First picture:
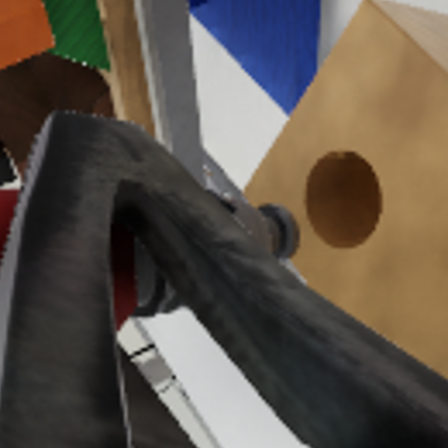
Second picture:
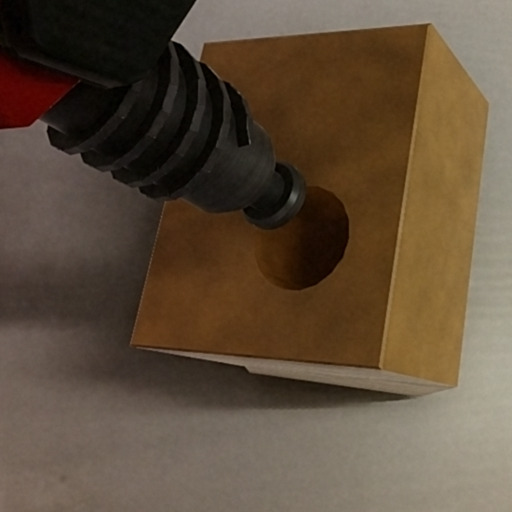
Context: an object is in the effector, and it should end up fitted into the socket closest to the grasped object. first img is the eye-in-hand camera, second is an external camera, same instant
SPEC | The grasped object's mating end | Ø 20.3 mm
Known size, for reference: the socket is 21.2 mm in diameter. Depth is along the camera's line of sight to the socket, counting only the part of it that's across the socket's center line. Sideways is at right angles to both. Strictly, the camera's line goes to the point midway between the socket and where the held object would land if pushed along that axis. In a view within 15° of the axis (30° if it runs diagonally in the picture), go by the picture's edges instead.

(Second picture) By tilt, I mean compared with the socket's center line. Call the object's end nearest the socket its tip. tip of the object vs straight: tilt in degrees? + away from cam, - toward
-6°
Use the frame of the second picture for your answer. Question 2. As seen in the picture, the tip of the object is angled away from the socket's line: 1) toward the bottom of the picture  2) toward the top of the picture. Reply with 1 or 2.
1
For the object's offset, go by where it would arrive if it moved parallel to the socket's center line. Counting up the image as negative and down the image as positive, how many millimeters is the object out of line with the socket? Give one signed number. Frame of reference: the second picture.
-4.3 mm
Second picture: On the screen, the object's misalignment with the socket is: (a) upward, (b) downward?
(a) upward
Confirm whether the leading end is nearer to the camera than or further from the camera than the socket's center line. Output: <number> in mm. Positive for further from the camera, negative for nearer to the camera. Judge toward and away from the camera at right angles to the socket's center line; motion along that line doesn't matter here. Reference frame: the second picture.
-4.6
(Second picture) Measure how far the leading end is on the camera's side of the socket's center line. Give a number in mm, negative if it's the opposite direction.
4.6
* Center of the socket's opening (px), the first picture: [341, 199]
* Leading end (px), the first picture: [277, 233]
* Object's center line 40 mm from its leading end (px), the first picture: [120, 259]
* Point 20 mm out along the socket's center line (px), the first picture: [275, 205]
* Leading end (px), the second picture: [279, 199]
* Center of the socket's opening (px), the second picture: [300, 237]
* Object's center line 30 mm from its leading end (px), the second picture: [148, 112]
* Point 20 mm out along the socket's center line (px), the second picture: [237, 206]
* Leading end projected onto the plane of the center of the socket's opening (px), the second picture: [329, 226]
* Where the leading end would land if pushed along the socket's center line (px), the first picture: [333, 226]
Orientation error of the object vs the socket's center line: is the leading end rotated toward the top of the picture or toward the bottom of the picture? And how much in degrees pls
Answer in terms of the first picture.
Up, 2 degrees
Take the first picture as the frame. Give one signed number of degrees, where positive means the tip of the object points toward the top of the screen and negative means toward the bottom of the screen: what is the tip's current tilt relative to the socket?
2
